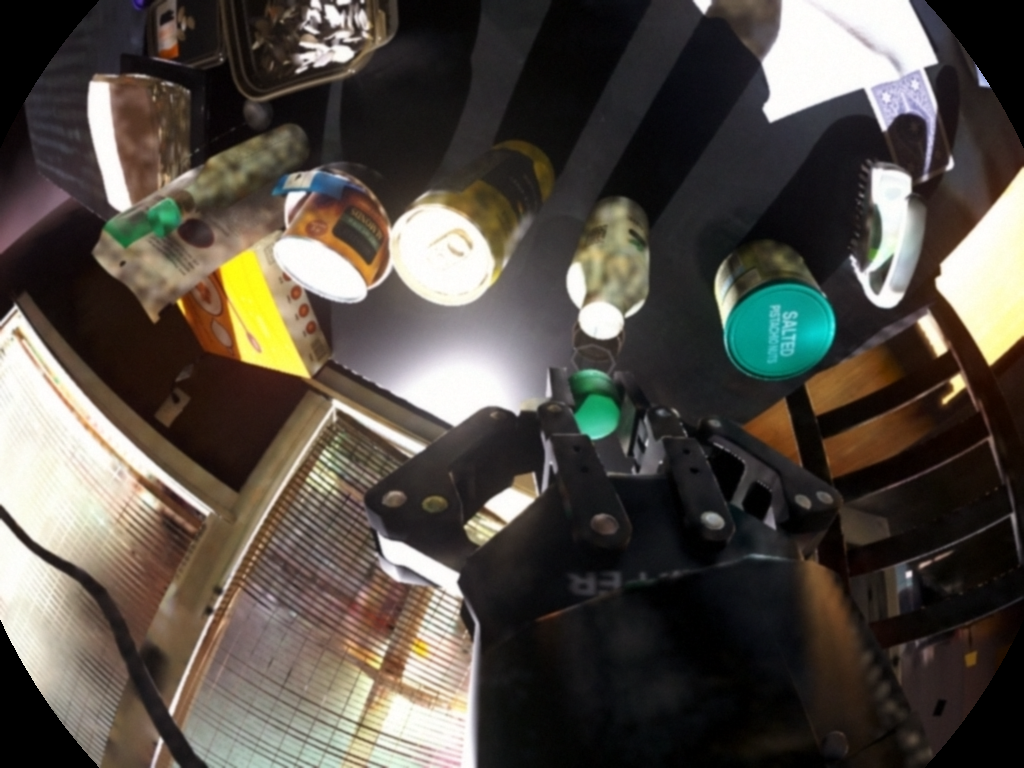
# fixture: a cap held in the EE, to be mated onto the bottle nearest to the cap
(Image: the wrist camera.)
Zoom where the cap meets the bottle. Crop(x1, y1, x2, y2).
crop(480, 290, 640, 450)
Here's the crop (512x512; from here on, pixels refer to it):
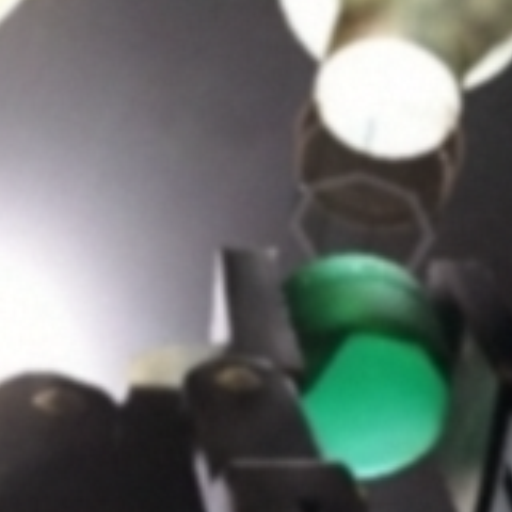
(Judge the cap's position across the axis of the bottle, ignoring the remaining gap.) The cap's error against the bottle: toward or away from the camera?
Away
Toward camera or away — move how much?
10.8 mm toward the camera.
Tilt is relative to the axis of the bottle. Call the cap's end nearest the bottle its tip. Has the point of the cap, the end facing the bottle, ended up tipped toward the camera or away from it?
Away from it
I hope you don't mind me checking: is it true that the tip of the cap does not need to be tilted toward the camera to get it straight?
No
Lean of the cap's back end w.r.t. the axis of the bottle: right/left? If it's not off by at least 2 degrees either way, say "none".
right
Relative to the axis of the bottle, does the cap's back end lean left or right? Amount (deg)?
right, 13 degrees
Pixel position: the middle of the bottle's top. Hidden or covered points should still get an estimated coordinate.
(360, 229)
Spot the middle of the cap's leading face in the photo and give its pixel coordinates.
(345, 333)
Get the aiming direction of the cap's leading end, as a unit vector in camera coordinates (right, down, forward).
[0.04, -0.51, 0.86]
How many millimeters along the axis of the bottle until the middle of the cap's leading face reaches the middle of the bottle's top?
9.9 mm
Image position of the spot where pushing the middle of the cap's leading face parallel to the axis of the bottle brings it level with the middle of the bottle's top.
(356, 283)
